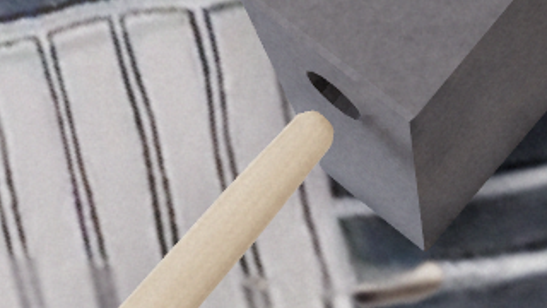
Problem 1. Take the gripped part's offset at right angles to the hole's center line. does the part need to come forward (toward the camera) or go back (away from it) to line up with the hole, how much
back, 2.1 mm

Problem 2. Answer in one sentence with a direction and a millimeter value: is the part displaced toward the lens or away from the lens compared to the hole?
It is displaced 2.1 mm toward the lens.

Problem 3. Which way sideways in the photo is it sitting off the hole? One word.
right

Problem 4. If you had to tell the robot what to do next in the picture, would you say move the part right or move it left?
I'd say move it left.

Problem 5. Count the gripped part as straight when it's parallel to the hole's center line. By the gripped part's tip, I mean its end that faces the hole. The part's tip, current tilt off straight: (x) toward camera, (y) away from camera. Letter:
y
